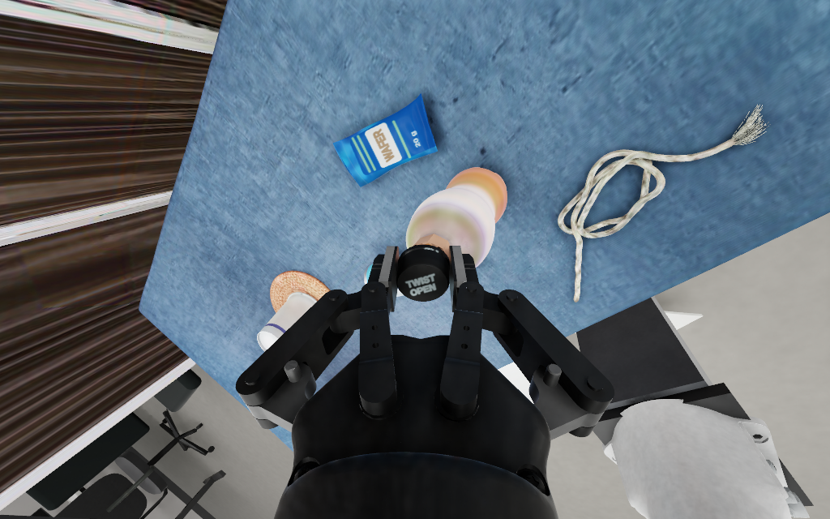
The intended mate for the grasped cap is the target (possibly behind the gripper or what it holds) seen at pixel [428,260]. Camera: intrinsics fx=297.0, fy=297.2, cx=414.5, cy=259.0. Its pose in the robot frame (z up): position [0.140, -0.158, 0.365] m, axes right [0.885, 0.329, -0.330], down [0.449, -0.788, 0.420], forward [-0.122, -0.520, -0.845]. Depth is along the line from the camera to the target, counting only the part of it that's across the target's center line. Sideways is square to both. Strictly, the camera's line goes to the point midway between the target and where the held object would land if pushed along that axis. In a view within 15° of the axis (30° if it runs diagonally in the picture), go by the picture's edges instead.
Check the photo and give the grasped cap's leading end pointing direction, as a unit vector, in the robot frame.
[-0.34, 0.10, -0.94]
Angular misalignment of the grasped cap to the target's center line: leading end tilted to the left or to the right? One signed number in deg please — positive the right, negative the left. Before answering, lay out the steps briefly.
Leading end at (423, 265)
10 mm back along its center line: (423, 276)
If it were straight, that would be at (418, 273)
The difference has a component of 5.9 px to the right
At about 1.68 px/mm, that's 5.9 / 1.68 = 3.5 mm
Its rear end leans asin(3.5 / 10) = 20° that way, so its leading end points to the left
=> -20
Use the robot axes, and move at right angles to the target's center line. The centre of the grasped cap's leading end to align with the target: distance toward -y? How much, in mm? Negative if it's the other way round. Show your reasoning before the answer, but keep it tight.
Move to the right ≈ 0.4 mm, along [0.99, -0.16, 0.00]
Move away from the viewer ≈ 0.5 mm, along [-0.16, -0.99, 0.00]
y: 0.4 × -0.16 + 0.5 × -0.99 = -0.6 mm
=> 0.6
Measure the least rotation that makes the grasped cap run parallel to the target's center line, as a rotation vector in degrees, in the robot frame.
[-6, -20, 0]
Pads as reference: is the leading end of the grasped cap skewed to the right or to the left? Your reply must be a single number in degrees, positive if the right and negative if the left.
0
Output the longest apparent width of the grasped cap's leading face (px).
53 px
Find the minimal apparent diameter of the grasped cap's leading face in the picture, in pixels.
40 px
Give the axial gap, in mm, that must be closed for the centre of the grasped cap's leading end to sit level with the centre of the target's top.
8.7 mm
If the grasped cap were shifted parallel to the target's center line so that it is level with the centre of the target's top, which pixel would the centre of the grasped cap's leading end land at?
(427, 259)
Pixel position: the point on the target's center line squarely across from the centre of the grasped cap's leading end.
(424, 266)
